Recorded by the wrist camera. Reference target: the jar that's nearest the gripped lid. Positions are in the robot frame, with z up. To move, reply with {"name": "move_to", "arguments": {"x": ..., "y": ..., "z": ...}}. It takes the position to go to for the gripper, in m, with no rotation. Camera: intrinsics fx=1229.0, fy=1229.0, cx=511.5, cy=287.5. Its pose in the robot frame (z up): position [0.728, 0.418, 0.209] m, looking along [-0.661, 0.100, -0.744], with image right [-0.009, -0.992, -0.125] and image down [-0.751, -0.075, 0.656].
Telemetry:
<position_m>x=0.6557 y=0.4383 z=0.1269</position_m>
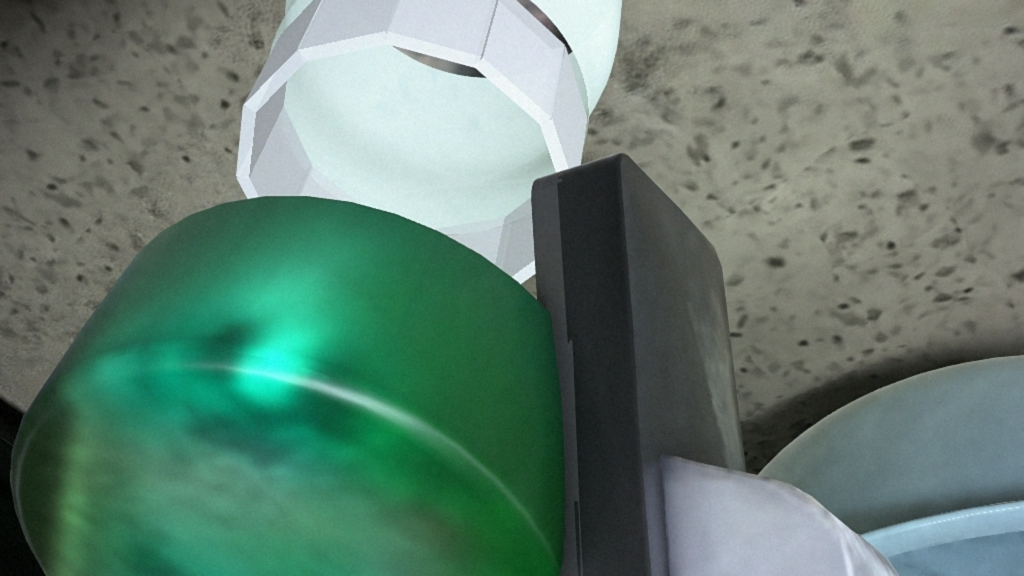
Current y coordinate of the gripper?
0.4383
